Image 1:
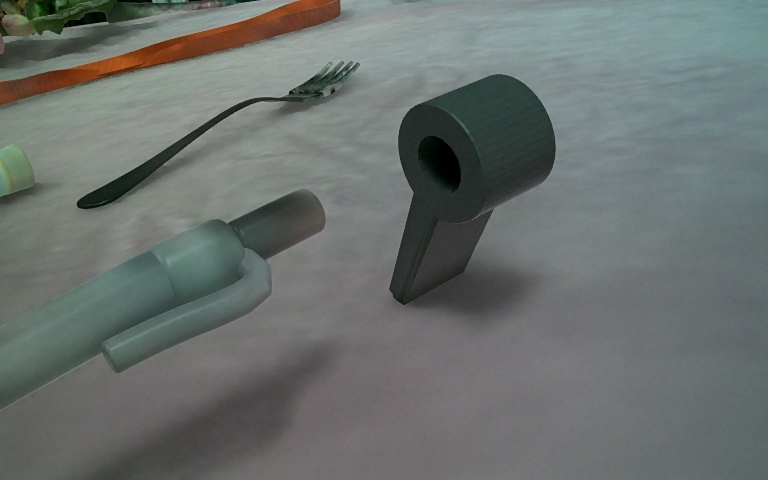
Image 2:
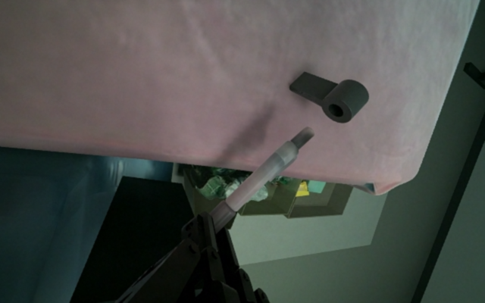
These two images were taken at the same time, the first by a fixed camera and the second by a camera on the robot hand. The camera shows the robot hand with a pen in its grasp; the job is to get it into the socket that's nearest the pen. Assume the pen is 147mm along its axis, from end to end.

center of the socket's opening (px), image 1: (438, 165)
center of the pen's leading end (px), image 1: (314, 207)
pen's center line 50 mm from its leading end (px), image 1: (109, 316)
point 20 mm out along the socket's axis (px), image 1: (373, 194)
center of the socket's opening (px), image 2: (335, 110)
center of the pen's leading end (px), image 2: (310, 130)
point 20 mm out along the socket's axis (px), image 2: (321, 125)
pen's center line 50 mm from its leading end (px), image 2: (268, 170)
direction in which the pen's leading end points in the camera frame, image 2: [0.73, -0.67, 0.11]
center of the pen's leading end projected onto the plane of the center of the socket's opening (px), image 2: (334, 105)
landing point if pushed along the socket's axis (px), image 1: (424, 158)
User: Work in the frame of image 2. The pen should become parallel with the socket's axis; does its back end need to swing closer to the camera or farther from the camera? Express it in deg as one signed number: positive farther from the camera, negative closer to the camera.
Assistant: -3
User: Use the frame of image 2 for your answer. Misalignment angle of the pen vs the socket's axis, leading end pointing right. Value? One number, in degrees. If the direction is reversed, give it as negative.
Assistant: +2
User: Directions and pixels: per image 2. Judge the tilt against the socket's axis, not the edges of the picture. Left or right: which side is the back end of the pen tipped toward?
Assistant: Left
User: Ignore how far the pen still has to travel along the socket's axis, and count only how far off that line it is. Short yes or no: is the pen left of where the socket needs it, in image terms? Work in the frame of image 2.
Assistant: Yes
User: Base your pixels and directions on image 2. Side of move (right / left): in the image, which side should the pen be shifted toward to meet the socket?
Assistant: Right
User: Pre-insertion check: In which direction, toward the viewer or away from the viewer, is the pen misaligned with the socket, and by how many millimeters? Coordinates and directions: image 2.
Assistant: Toward the viewer, 3.7 mm
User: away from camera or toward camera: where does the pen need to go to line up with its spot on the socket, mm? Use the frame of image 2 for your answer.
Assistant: away from camera, 3.7 mm
